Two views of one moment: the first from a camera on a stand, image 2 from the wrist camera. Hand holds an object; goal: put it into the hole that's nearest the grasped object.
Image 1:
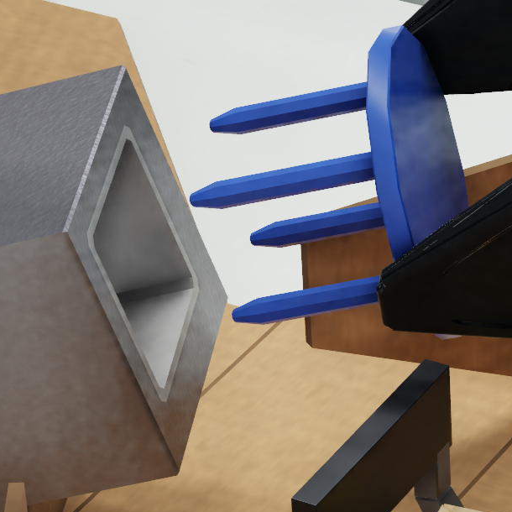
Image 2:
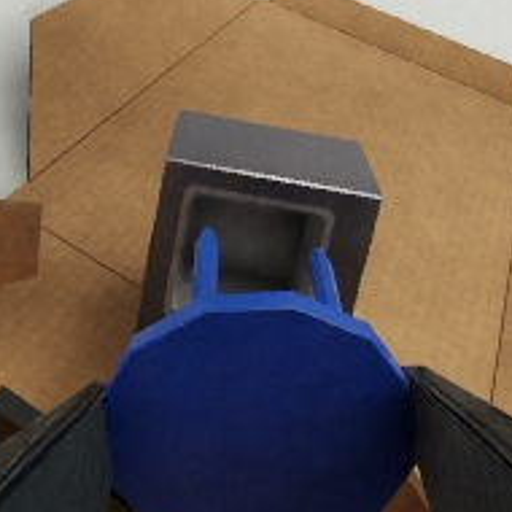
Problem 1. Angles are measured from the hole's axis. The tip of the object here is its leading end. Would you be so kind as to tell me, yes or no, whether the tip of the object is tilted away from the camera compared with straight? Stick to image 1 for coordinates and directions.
No
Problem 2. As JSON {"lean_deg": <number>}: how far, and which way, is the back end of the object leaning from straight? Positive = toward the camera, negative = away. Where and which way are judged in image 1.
{"lean_deg": -3}
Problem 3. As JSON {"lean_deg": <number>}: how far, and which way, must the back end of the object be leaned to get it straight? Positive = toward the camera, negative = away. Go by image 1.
{"lean_deg": 3}
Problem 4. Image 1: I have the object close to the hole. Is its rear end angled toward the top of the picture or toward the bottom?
Bottom
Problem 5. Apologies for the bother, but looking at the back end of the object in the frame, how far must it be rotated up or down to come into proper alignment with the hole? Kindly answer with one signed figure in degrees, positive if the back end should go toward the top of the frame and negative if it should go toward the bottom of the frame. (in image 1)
+2°
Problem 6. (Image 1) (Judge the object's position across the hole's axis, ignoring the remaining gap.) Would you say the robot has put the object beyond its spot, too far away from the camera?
No
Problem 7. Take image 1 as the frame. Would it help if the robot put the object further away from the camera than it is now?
Yes
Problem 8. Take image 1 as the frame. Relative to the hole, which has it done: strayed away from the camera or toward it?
toward
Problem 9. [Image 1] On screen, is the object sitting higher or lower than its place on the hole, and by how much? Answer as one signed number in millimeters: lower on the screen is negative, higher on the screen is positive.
+4.2 mm
